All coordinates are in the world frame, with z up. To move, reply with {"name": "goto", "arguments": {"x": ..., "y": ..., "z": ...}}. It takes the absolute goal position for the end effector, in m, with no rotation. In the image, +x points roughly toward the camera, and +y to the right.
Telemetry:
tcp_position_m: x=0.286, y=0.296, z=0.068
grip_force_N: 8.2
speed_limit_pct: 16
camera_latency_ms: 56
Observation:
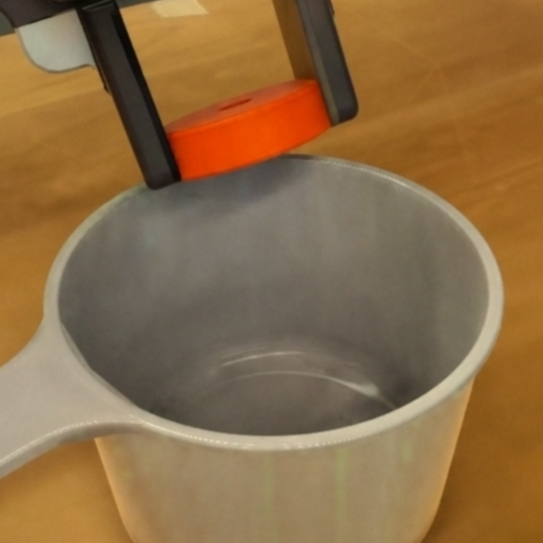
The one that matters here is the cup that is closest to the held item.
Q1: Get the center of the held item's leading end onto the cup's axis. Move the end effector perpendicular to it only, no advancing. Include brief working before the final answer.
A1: Now at x=0.286, y=0.296, z=0.068
Move by x=0.030, y=0.003, z=0.000
x: 0.286 + 0.030 = 0.316
y: 0.296 + 0.003 = 0.299
z: 0.068 + 0.000 = 0.068
So: {"name": "goto", "arguments": {"x": 0.316, "y": 0.299, "z": 0.068}}
